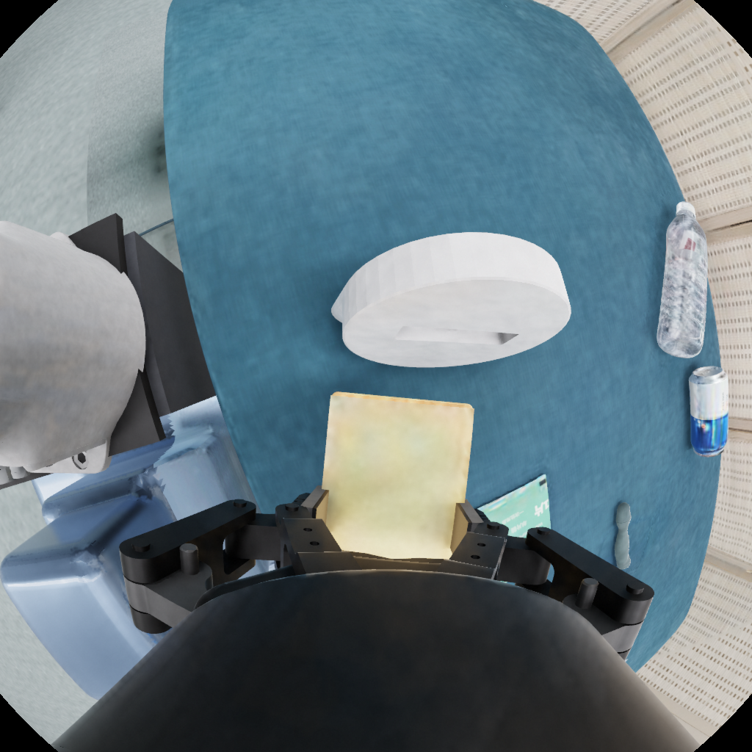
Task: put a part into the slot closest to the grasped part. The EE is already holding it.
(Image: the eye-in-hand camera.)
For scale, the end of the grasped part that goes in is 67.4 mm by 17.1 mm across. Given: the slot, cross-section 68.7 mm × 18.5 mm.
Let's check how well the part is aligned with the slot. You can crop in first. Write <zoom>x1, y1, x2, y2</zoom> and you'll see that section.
<zoom>210, 230, 660, 680</zoom>
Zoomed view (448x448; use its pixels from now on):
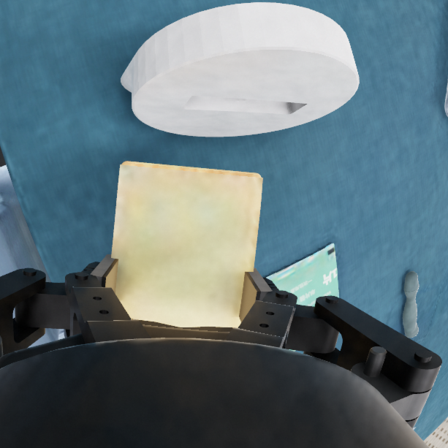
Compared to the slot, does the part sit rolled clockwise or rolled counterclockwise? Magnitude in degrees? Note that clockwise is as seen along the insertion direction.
Counterclockwise, 16°
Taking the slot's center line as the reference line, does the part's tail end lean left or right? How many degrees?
Left, 10°
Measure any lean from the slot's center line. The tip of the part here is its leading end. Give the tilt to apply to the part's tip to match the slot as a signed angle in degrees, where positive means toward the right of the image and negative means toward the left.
-10°
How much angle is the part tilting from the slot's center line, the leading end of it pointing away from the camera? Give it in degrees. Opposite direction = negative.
-6
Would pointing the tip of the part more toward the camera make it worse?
Yes
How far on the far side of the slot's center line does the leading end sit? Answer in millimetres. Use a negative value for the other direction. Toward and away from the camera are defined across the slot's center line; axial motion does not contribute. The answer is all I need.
-12
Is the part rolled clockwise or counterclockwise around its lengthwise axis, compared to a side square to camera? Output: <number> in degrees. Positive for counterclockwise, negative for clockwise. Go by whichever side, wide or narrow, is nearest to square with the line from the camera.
-1
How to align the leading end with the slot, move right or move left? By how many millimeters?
Right, 31 mm
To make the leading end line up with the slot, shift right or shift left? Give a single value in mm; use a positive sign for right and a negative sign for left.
+31
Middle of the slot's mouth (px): (247, 105)
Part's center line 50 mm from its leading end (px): (181, 267)
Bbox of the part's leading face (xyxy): [122, 158, 261, 173]
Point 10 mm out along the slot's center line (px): (249, 123)
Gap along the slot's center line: 33 mm
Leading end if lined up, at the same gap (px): (254, 165)
